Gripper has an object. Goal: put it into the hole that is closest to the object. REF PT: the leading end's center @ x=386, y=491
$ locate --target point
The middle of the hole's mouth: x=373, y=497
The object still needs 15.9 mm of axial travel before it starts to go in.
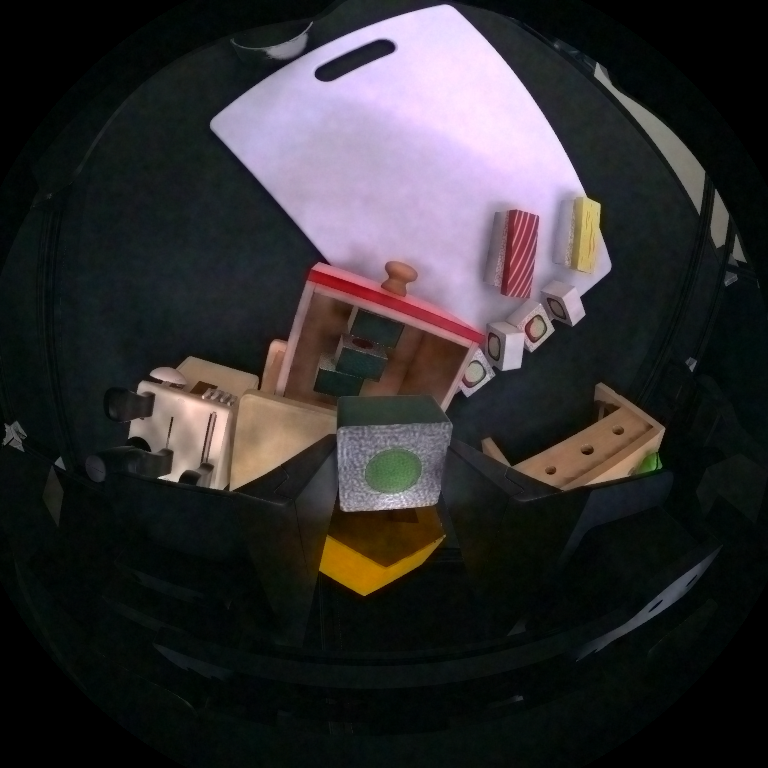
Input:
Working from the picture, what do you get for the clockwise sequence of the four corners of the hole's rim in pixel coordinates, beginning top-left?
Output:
x=330, y=470, x=407, y=484, x=419, y=524, x=331, y=512
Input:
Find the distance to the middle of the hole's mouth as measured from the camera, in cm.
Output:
13.9 cm
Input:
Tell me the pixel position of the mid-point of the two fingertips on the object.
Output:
x=383, y=448
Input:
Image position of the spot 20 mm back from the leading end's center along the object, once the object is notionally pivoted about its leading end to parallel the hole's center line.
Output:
x=406, y=453
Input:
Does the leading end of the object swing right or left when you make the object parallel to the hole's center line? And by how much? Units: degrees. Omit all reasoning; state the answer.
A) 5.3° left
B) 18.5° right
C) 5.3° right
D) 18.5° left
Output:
D
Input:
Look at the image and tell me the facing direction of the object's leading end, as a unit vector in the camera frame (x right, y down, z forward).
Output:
[-0.03, 0.93, 0.37]
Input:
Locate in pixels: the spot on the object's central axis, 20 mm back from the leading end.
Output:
x=388, y=450
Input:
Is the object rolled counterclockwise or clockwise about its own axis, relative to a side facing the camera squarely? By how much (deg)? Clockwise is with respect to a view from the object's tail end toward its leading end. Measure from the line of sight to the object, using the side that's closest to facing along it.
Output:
10.0° counterclockwise
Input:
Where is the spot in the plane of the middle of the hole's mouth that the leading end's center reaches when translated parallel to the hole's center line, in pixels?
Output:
x=372, y=515
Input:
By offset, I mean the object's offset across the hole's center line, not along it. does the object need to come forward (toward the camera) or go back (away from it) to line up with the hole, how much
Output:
back, 10.7 mm
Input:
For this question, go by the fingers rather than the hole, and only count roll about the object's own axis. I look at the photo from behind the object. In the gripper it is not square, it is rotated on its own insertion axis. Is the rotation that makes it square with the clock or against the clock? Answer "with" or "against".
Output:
with
